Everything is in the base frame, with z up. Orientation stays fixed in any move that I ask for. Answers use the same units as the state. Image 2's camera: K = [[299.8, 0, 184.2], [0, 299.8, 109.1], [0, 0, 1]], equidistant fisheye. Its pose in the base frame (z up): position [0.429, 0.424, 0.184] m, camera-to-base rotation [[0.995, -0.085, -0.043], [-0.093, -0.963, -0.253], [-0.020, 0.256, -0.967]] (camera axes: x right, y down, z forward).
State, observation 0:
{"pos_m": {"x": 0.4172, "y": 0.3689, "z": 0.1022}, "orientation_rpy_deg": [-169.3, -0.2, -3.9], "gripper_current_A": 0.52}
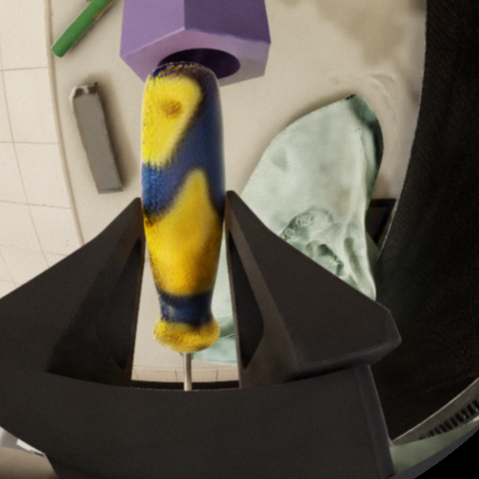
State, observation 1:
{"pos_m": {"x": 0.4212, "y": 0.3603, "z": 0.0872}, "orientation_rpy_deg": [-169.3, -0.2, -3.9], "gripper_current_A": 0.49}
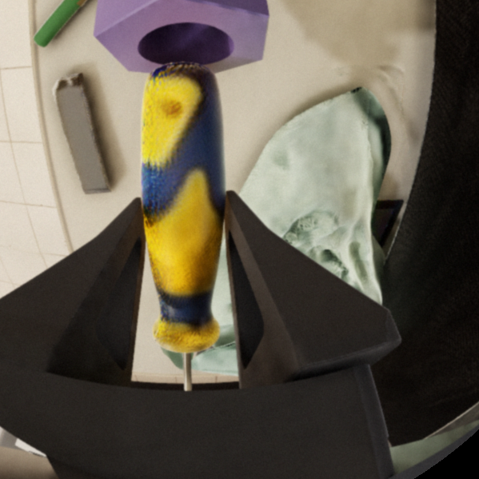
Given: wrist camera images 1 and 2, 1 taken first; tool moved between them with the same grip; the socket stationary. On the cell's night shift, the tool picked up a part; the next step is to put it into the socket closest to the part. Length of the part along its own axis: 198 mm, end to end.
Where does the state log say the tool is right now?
{"x": 0.4212, "y": 0.3603, "z": 0.0872}

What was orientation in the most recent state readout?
[-169.3, -0.2, -3.9]

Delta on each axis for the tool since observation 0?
{"x": 0.0040, "y": -0.0086, "z": -0.0150}

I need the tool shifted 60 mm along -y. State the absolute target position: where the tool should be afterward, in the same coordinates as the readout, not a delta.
{"x": 0.4212, "y": 0.3003, "z": 0.0872}
